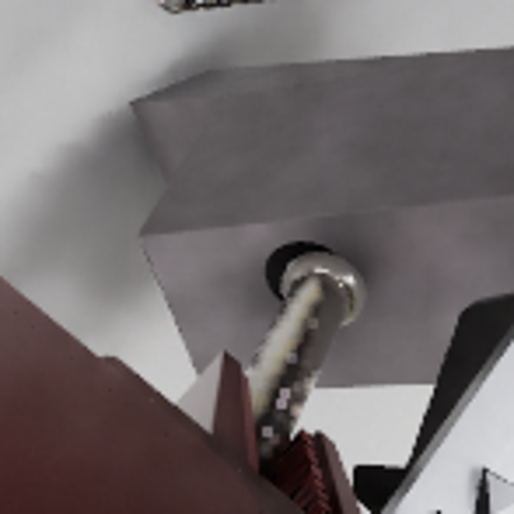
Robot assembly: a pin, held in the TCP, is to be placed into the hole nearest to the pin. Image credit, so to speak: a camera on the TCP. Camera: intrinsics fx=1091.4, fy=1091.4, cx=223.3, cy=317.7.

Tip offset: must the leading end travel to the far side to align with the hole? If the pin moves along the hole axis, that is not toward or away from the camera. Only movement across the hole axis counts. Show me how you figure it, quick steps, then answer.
Leading end at (325, 285), hole at (308, 278)
Gap along the axis ≈ 3.0 mm
Pushed straight in, it lands at (329, 276)
Its miss has a component of 9.6 px to the near side
Scale that way ≈ 3.91 px/mm
Offset = 9.6 / 3.91 = 2.5 mm
=> Yes
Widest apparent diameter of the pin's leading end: 85 px
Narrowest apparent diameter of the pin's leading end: 65 px
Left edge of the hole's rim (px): (266, 262)
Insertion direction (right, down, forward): [0.29, -0.62, 0.73]
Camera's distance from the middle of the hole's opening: 21.9 cm
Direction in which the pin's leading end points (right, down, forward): [0.35, -0.60, 0.72]
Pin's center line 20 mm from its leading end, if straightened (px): (301, 350)
